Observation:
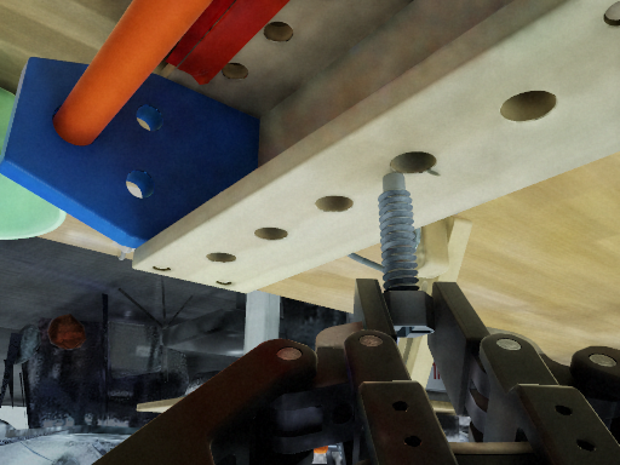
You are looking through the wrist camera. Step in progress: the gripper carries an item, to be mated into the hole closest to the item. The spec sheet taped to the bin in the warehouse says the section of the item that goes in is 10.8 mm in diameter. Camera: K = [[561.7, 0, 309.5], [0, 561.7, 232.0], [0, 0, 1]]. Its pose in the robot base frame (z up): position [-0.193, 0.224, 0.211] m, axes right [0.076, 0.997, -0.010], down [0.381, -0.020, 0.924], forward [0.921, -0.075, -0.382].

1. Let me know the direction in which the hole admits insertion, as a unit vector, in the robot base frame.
[0.00, 0.00, -1.00]
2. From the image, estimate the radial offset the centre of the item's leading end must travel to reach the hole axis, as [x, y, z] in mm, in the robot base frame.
[-3.5, 6.4, 0.0]
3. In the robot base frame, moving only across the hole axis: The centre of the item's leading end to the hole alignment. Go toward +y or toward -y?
+y
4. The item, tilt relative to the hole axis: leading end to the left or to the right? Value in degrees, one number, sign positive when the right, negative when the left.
-0.9
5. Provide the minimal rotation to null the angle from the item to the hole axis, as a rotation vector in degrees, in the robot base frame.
[1, -1, 0]
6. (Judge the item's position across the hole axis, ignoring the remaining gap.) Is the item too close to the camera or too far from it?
Too far
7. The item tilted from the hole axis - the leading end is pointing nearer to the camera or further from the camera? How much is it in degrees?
Nearer, 0.9°
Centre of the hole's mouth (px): (413, 163)
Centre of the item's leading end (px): (393, 176)
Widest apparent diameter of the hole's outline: 45 px
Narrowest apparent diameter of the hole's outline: 22 px
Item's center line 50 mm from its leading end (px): (404, 327)
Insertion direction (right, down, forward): [0.01, -0.92, 0.38]
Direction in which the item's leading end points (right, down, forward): [-0.01, -0.93, 0.37]
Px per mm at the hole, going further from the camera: 1.5
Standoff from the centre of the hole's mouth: 0.29 cm
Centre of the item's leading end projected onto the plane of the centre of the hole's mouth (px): (392, 169)
